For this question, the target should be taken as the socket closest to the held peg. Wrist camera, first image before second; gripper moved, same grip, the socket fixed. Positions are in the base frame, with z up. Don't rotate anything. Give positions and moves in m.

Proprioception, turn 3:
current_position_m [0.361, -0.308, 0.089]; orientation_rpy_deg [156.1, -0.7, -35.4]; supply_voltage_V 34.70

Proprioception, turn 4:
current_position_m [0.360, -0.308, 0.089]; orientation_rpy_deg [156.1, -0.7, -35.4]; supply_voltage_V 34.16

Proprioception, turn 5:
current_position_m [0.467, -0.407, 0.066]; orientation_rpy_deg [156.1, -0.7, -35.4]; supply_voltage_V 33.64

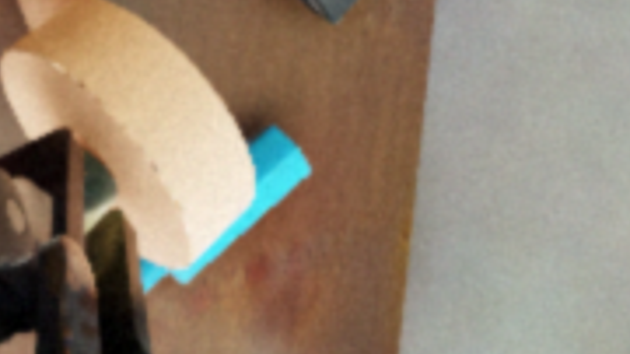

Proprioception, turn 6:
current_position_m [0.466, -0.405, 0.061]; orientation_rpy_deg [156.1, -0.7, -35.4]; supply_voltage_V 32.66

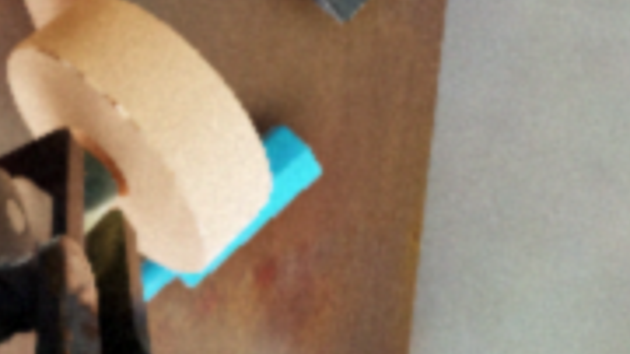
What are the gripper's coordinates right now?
[0.466, -0.405, 0.061]
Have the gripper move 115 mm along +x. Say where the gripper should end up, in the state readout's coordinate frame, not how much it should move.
[0.581, -0.405, 0.061]
